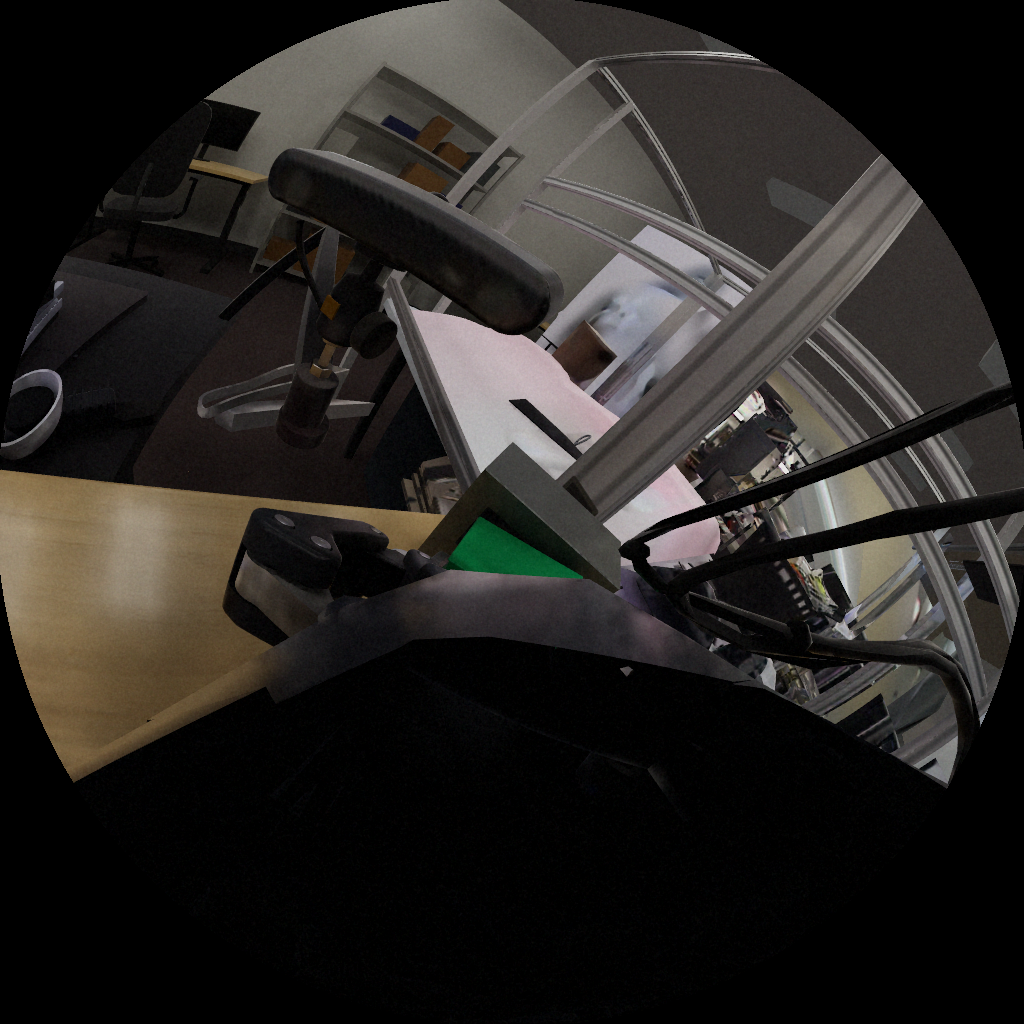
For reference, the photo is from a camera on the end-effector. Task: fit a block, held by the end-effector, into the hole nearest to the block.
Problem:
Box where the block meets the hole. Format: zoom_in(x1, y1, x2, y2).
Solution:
zoom_in(410, 440, 630, 660)
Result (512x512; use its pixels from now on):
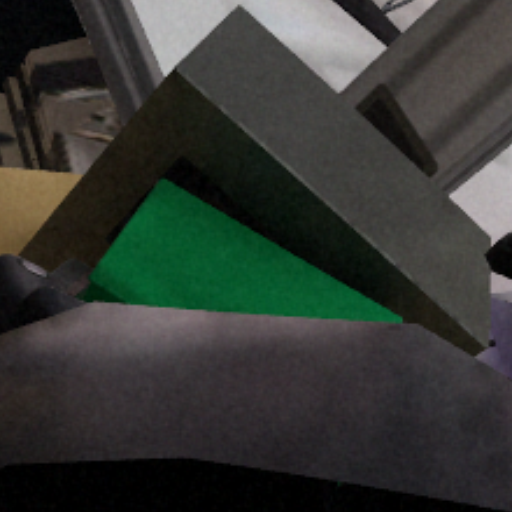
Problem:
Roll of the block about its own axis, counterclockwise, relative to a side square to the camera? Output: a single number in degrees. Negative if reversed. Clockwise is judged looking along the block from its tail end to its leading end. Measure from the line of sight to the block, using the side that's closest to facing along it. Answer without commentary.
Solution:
-8
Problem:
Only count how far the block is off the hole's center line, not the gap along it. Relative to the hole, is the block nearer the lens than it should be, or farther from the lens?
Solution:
Nearer
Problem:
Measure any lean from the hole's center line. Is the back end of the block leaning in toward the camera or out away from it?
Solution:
away
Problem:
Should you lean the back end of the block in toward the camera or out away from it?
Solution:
toward
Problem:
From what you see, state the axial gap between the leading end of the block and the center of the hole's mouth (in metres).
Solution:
0.0025 m
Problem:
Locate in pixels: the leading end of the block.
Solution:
[254, 292]
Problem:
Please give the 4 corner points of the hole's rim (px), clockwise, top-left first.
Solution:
[181, 154], [391, 337], [299, 403], [103, 239]
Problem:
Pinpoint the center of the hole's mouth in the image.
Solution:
[245, 289]
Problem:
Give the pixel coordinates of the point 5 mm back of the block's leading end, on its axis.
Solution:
[248, 305]
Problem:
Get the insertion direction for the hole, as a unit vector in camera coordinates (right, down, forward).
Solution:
[0.26, -0.43, 0.86]
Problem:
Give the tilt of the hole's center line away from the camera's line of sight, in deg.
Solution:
38 degrees
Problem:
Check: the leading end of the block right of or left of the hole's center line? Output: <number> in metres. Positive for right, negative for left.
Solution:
0.0023
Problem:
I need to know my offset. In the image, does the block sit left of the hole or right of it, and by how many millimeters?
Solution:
Right of it, 2.3 mm
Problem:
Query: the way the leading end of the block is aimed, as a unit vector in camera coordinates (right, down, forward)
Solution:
[0.29, -0.49, 0.82]
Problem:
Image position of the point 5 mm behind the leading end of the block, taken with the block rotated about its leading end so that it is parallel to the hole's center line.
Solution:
[248, 304]
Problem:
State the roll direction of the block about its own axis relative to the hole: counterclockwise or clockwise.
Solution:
counterclockwise
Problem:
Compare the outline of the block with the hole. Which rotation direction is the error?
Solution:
Counterclockwise
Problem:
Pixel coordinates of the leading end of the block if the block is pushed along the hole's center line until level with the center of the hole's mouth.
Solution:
[257, 286]
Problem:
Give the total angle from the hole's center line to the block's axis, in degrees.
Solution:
4 degrees
